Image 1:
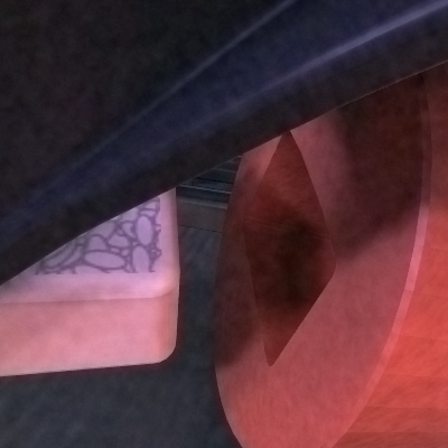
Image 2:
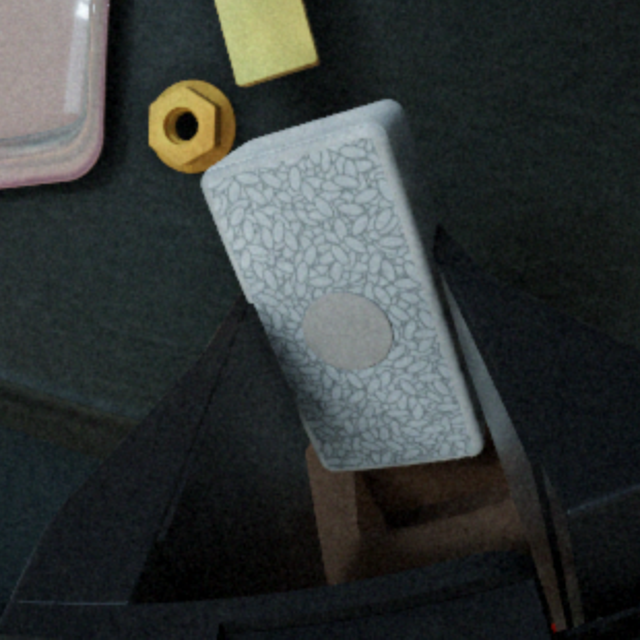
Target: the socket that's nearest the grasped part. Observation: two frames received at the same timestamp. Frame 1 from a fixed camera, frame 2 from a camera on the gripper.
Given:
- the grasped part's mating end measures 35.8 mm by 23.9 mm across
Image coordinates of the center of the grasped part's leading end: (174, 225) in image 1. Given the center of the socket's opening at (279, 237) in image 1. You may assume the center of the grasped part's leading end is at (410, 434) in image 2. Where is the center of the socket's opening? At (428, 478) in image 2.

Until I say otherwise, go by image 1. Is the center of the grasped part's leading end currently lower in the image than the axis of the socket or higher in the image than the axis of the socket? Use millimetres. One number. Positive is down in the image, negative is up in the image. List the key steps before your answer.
Leading end at (174, 225), socket at (279, 237)
Gap along the axis ≈ 16.9 mm
Pushed straight in, it lands at (275, 246)
Its miss has a component of 9.1 px down in the image
Scale that way ≈ 5.92 px/mm
Offset = 9.1 / 5.92 = 1.5 mm
Answer: 1.5
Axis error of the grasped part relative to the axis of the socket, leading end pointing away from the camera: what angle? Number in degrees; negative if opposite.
-7
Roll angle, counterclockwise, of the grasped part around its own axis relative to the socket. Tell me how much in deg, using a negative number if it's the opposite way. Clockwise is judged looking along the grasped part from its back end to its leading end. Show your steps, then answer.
Across its leading end, its midline runs from (169, 145) to (180, 327)
Matched to the socket, that would run from (169, 162) to (181, 312)
So it's rolled about 12° clockwise
Answer: -12
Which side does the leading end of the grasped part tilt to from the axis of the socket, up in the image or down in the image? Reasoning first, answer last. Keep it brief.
Leading end at (174, 225)
10 mm back along its center line: (101, 224)
If it were straight, that would be at (102, 210)
The difference has a component of 14.3 px down in the image
At about 6.98 px/mm, that's 14.3 / 6.98 = 2.0 mm
Its back end leans asin(2.0 / 10) = 12° that way, so its leading end points up in the image
Answer: Up
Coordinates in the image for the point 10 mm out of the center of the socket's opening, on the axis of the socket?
(221, 225)
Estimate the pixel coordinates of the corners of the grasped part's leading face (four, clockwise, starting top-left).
(170, 88), (183, 282), (178, 360), (169, 191)
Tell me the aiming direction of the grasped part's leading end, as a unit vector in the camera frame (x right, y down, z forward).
[0.94, -0.03, 0.35]
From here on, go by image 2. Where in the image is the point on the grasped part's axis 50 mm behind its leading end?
(336, 237)
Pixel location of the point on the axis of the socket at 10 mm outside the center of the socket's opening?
(419, 456)
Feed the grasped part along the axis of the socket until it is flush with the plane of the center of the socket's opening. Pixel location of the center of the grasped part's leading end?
(426, 473)
